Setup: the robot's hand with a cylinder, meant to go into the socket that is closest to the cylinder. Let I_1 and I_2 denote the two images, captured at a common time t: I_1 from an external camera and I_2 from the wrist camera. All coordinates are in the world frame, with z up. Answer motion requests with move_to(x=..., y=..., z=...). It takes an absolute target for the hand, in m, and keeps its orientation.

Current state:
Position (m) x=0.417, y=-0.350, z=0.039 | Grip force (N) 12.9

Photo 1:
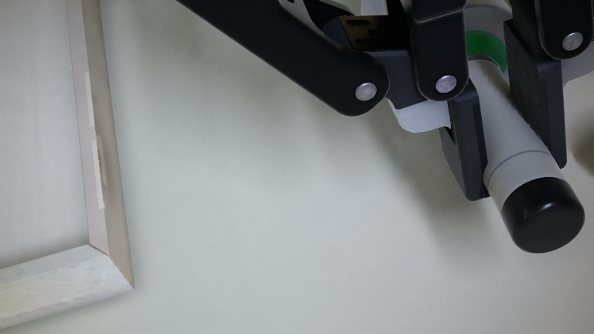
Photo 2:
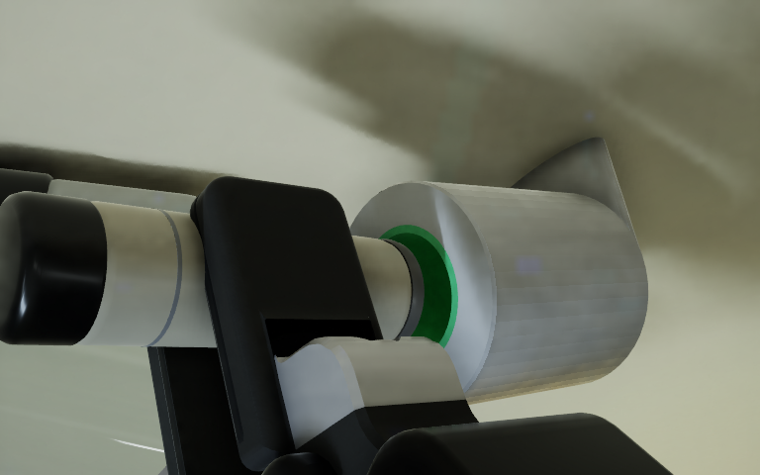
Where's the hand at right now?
x=0.417, y=-0.350, z=0.039

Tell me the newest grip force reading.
12.9 N
